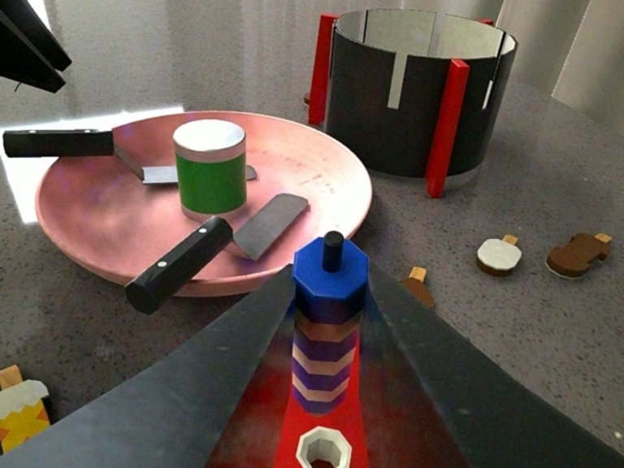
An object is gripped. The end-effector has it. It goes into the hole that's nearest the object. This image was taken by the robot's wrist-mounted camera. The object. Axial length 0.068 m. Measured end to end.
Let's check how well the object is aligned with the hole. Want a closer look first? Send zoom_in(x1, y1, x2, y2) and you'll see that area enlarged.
zoom_in(220, 268, 420, 468)
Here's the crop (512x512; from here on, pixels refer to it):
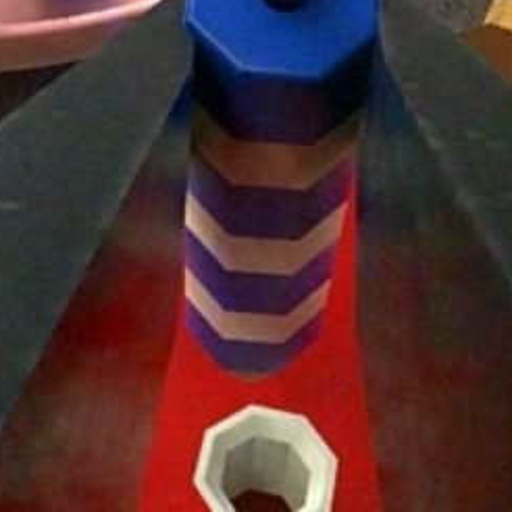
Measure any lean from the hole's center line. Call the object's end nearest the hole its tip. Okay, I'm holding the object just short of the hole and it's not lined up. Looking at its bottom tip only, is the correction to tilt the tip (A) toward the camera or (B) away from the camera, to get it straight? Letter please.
A
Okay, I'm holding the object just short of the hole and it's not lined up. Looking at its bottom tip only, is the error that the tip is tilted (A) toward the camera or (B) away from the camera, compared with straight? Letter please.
B
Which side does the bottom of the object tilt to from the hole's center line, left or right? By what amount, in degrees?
0°
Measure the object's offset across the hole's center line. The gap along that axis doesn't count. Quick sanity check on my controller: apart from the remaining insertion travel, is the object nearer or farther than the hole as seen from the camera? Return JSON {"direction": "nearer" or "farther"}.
{"direction": "farther"}
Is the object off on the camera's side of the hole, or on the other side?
the other side
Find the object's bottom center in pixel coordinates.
(249, 351)
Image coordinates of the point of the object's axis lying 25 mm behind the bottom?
(259, 243)
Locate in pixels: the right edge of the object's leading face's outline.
(281, 356)
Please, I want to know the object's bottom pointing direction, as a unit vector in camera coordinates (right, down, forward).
[-0.03, 0.63, 0.78]
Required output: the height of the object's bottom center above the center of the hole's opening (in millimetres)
14
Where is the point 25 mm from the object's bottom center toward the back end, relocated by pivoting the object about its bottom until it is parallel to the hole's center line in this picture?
(269, 179)
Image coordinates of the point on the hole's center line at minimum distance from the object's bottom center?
(277, 391)
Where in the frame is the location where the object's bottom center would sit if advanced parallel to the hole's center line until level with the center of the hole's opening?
(239, 432)
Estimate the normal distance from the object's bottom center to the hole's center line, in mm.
5
